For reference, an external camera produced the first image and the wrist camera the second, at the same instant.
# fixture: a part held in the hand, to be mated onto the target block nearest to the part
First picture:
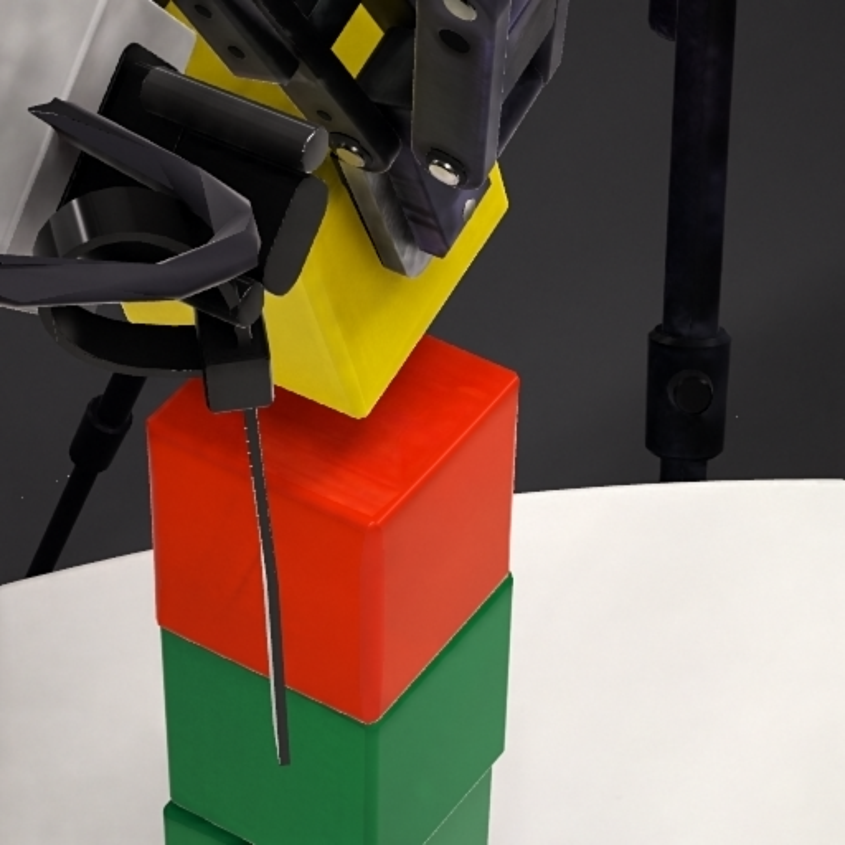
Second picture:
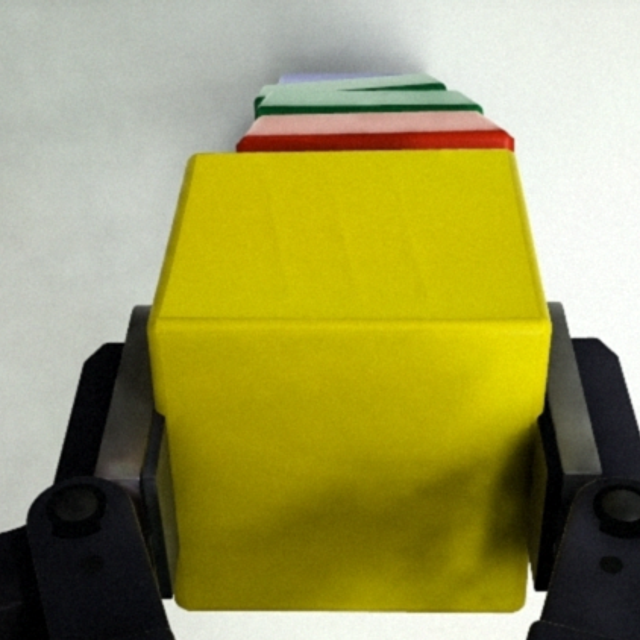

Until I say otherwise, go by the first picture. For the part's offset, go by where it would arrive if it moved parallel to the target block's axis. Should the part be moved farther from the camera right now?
No
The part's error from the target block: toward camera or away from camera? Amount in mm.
Away from camera, 4.6 mm.
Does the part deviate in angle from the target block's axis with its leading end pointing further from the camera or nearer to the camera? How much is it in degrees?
16° further
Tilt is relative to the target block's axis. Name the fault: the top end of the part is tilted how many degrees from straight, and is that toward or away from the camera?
16 degrees toward the camera
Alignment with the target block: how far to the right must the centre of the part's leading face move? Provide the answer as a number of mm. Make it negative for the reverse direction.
2.6
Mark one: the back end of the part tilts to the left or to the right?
left
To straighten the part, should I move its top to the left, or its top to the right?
Top to the right
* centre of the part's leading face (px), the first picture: (318, 264)
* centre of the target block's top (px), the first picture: (334, 394)
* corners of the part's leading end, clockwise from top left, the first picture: (275, 114), (513, 205), (364, 425), (124, 322)
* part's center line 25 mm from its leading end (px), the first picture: (288, 177)
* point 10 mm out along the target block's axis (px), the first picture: (333, 350)
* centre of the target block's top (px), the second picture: (376, 269)
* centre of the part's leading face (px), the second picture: (351, 286)
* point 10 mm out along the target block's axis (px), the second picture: (378, 280)
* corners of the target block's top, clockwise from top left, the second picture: (233, 136), (515, 130), (512, 395), (244, 401)
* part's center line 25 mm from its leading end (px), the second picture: (352, 376)
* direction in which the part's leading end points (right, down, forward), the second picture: [0.01, -0.55, 0.83]
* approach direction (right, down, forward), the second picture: [0.01, -0.24, 0.97]
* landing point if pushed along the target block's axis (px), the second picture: (350, 256)
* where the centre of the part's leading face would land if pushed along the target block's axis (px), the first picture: (319, 377)
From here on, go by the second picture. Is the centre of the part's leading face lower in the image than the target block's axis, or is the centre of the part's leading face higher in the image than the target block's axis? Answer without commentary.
higher
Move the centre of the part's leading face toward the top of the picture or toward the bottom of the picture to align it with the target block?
down
